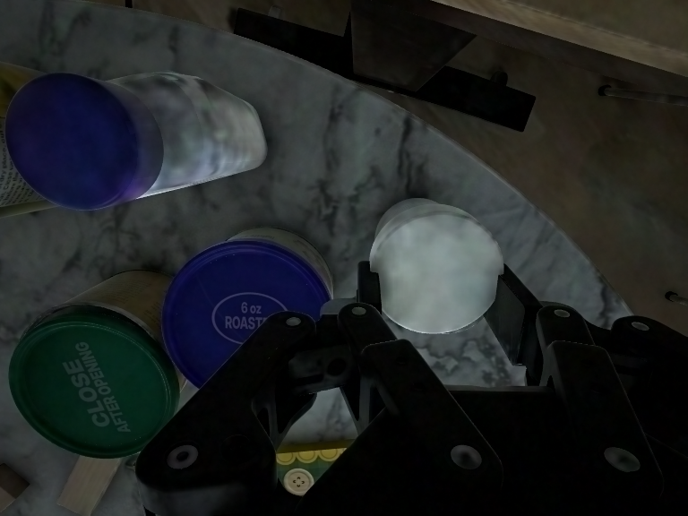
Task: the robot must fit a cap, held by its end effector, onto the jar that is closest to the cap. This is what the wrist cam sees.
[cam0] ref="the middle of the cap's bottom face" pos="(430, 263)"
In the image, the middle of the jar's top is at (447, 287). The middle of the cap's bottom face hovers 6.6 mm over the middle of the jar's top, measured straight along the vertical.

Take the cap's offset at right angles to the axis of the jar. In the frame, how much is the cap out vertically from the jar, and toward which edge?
12 mm, toward the top edge
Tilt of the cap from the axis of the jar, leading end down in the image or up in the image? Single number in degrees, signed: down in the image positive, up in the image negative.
-4
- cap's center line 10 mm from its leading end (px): (435, 272)
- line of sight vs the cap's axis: 22 degrees
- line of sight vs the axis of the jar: 22 degrees
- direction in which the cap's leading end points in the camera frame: [0.02, -0.32, 0.95]
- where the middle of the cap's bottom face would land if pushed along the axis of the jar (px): (427, 259)
